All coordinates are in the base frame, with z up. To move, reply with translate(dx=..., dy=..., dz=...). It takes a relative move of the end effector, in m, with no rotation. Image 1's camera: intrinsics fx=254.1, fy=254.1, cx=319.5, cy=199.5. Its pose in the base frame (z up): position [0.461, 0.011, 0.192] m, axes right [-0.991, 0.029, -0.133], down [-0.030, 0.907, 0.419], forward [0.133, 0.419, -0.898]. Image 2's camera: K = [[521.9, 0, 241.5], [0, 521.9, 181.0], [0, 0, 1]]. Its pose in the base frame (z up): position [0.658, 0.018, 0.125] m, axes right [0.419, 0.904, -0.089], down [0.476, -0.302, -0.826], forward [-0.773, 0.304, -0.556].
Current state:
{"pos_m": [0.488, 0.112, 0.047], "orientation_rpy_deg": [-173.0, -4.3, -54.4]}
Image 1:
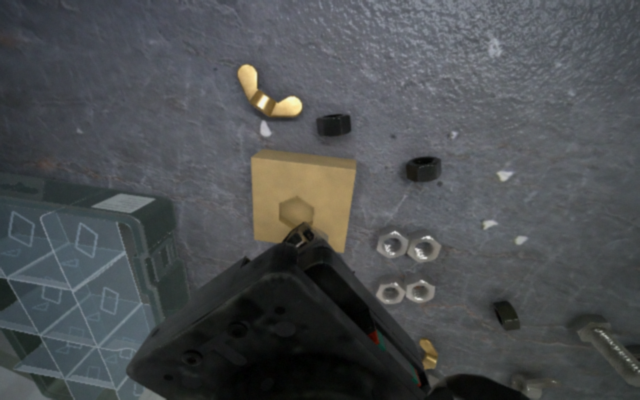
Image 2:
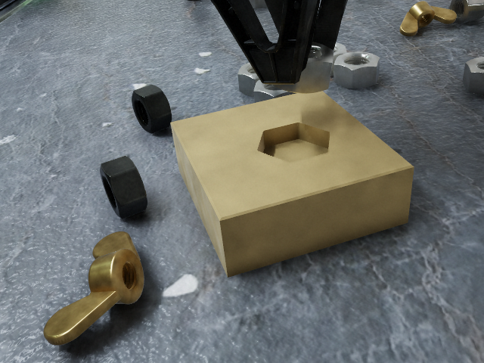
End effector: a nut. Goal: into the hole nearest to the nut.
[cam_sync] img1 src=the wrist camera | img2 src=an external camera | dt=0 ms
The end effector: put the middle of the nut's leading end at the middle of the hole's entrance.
translate(dx=0.015, dy=-0.011, dz=-0.016)
